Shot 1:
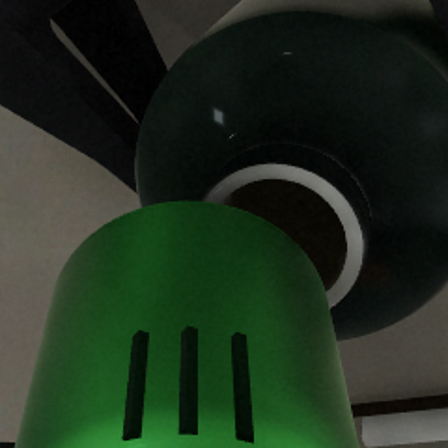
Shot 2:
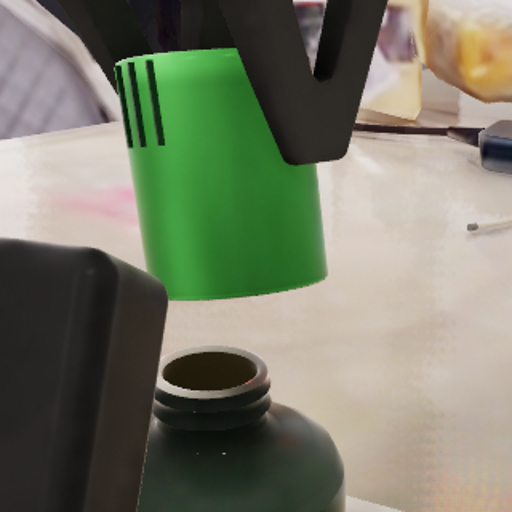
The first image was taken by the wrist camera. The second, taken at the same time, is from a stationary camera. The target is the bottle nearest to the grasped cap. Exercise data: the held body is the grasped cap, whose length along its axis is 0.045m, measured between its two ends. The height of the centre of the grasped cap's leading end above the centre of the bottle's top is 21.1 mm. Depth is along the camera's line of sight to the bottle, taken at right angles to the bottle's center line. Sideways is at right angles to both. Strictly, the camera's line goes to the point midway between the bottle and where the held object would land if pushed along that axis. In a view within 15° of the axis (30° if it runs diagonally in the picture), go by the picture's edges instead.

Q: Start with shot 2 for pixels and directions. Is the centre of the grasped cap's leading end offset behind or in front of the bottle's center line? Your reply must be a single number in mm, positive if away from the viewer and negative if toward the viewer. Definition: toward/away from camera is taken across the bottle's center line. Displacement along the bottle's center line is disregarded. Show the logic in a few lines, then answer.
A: Shot 2: leading end at [240, 284], bottle at [210, 367]
Shot 1: leading end at [189, 324], bottle at [276, 246]
Let g be the gap along the axis, d the offset away from shot 2's camera, and s the offset to the right in shot 2
s ≈ 7.1 mm
In shot 2 it looks 17.0 mm out along the axis: 0.9 g + 0.44 d - 0.01 s = 17.0
In shot 1 it looks -6.5 mm across the axis (right is positive): 0.93 d - 0.37 s = -6.5
Solving: g = 21.0 mm, d = -4.2 mm
So: -4.2

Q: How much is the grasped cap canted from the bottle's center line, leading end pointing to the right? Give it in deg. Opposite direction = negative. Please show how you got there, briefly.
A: Leading end at [240, 284]
30 mm back along its center line: [221, 136]
If it were straight, that would be at [236, 140]
The difference has a component of 14.3 px to the left
At about 5.19 px/mm, that's 14.3 / 5.19 = 2.8 mm
Its rear end leans asin(2.8 / 30) = 5° that way, so its leading end points to the right
So: +5

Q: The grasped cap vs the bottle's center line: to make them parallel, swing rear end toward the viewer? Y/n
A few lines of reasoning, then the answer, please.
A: If it were straight, the grasped cap would be seen about 68° from end-on
It's seen about 82° from end-on
Its rear end leans 82 - 68 = 14° away from the viewer, so its leading end points toward the viewer
So: yes
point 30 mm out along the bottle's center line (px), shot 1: [233, 346]
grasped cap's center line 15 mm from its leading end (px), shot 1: [188, 395]
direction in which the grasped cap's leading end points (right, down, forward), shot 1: [0.00, -0.40, 0.91]
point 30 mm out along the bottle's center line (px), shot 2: [203, 237]
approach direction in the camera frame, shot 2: [-0.07, 0.89, 0.46]
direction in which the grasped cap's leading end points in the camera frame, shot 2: [0.07, 0.96, 0.26]
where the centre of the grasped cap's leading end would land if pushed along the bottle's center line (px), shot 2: [243, 375]
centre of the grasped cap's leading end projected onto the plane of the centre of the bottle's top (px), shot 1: [224, 257]

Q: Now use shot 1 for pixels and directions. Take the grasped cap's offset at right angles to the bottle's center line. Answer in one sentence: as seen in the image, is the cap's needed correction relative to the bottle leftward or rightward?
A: Its needed correction is rightward.
